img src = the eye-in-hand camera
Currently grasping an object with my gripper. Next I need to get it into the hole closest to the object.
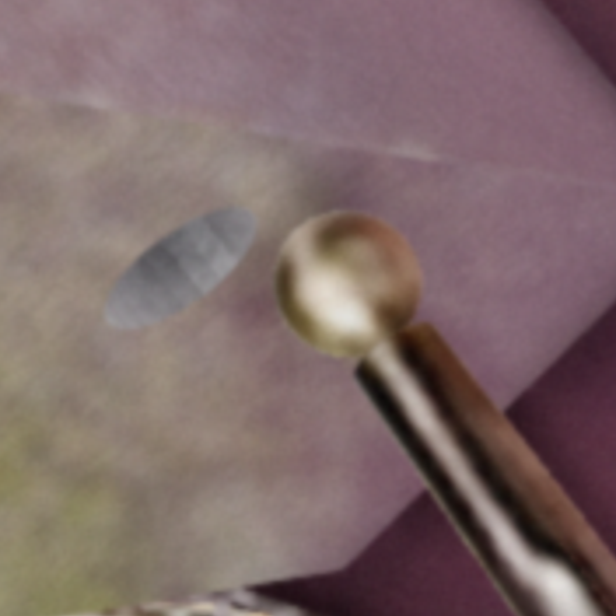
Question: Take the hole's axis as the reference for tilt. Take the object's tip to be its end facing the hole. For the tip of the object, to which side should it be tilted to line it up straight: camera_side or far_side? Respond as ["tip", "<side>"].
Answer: ["tip", "far_side"]

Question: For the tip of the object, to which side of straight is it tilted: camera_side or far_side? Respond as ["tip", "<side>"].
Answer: ["tip", "camera_side"]

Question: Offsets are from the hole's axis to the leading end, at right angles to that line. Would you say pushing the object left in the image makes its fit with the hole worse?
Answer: No

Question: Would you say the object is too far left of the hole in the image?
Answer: No

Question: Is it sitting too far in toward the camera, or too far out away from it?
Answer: Too far out away from it

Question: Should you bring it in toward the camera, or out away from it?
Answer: In toward the camera

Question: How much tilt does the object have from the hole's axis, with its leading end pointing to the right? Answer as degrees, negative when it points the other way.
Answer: 2.4
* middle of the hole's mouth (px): (181, 269)
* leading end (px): (305, 227)
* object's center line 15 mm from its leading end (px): (440, 406)
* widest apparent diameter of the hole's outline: 183 px
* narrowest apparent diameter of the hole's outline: 71 px
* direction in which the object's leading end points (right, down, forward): [-0.61, -0.79, 0.10]

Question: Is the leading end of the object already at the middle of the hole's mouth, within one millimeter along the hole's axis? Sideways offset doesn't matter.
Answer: yes
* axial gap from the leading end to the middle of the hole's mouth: 0.1 mm
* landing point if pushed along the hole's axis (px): (304, 225)
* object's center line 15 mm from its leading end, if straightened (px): (446, 398)
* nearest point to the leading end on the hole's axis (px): (183, 270)
